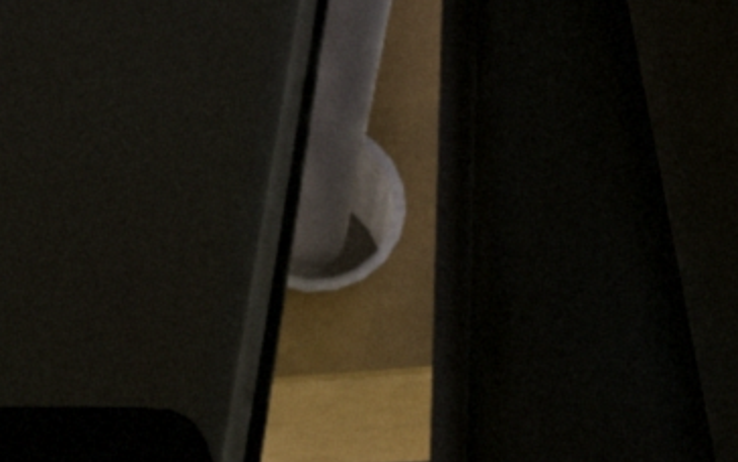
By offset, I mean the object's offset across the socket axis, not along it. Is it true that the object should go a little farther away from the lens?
Yes
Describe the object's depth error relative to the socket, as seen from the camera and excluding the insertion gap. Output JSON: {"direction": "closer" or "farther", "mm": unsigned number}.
{"direction": "closer", "mm": 2.3}
